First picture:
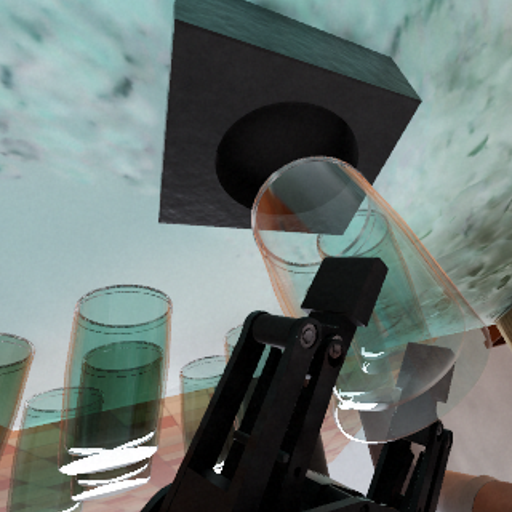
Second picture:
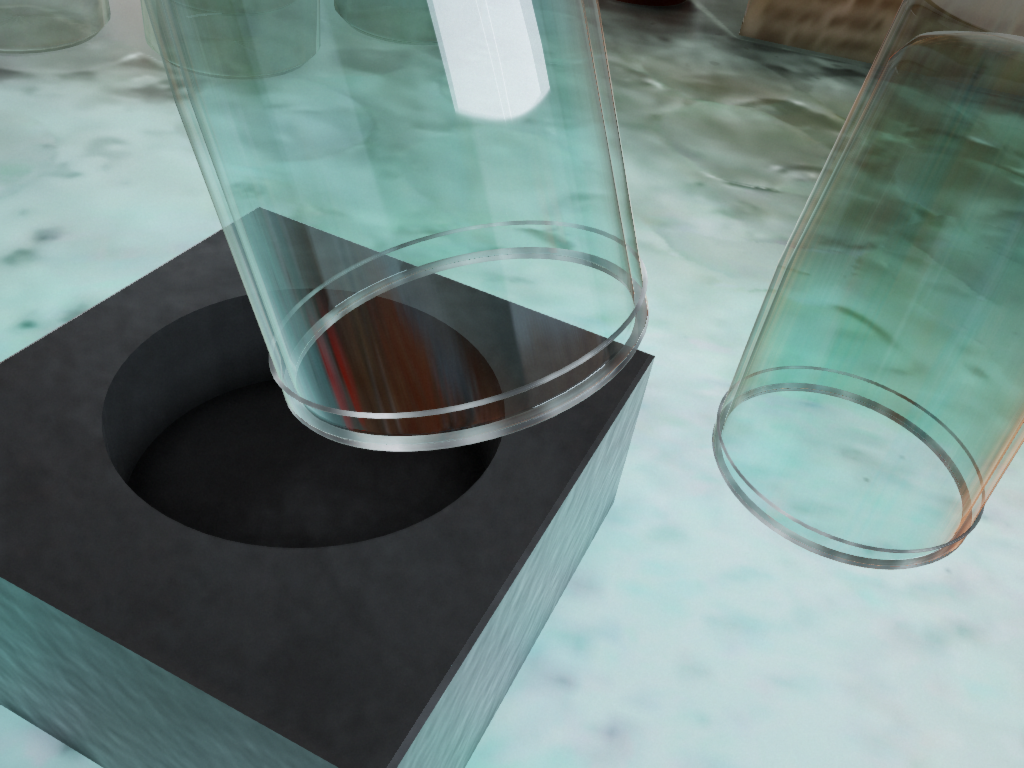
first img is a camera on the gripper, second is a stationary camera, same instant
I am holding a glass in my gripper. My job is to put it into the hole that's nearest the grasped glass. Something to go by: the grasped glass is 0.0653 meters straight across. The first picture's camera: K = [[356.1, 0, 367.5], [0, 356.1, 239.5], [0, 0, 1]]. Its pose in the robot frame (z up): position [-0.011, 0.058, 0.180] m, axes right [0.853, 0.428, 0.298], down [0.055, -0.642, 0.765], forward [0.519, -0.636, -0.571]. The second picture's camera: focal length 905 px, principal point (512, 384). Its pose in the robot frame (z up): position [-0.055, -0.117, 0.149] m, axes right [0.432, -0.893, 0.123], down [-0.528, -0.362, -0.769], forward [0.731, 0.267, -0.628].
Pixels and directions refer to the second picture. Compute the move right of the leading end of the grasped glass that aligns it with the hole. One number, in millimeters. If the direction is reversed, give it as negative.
-25.9
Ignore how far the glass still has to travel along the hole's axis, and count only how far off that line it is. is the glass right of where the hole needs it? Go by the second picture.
yes
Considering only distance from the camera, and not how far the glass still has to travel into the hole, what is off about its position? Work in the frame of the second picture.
It is too far from the camera
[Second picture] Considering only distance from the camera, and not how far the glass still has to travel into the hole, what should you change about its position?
Move it closer to the camera
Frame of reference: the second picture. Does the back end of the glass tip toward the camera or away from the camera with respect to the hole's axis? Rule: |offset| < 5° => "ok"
Away
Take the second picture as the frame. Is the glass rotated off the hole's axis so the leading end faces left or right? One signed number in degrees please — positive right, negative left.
18
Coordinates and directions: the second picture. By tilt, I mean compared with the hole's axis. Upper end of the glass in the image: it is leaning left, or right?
left
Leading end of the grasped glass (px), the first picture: (314, 215)
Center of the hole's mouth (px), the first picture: (291, 166)
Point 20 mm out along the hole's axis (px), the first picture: (299, 195)
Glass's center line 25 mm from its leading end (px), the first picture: (329, 238)
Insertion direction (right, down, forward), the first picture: [-0.30, -0.77, 0.57]
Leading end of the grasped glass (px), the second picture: (464, 338)
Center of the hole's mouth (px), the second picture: (312, 397)
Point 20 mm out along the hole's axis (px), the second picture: (310, 303)
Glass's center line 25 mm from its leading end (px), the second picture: (429, 206)
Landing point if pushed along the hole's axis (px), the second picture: (459, 388)
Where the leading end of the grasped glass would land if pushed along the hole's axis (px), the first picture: (310, 200)
